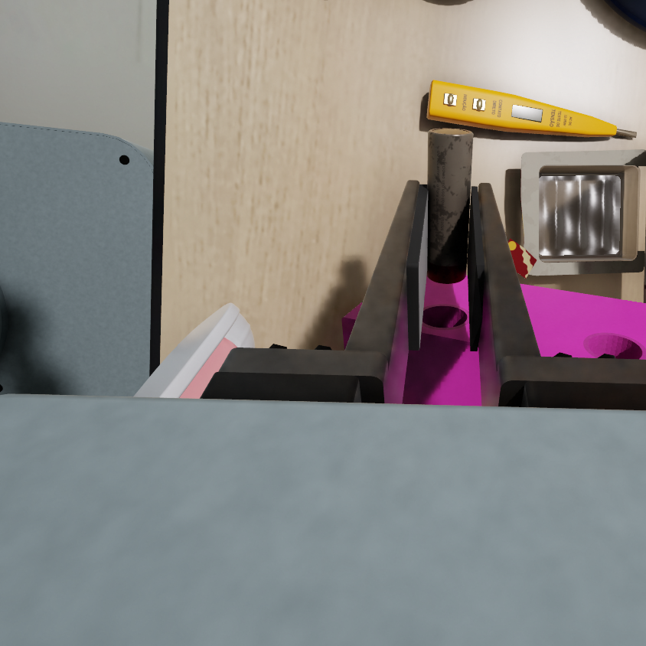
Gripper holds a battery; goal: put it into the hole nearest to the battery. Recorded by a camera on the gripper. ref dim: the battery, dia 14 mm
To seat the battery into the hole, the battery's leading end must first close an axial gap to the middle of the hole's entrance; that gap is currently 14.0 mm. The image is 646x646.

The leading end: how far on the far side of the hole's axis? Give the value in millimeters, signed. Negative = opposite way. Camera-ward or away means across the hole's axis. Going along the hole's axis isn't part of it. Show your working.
Leading end at (446, 279), hole at (443, 316)
Gap along the axis ≈ 14.0 mm
Pushed straight in, it lands at (445, 313)
Its miss has a component of 2.5 px away from the camera
Scale that way ≈ 1.26 px/mm
Offset = 2.5 / 1.26 = 2.0 mm
Answer: 2.0
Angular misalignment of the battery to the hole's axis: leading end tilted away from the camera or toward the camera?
away
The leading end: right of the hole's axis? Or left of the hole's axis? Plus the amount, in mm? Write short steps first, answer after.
Leading end at (446, 279), hole at (443, 316)
Gap along the axis ≈ 14.0 mm
Pushed straight in, it lands at (445, 313)
Its miss has a component of 1.8 px right
Scale that way ≈ 2.72 px/mm
Offset = 1.8 / 2.72 = 0.7 mm
Answer: 0.7 mm right
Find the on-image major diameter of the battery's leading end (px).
38
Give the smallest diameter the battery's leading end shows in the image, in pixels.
16
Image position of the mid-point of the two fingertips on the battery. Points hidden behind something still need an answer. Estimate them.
(448, 222)
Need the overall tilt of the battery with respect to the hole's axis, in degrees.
2
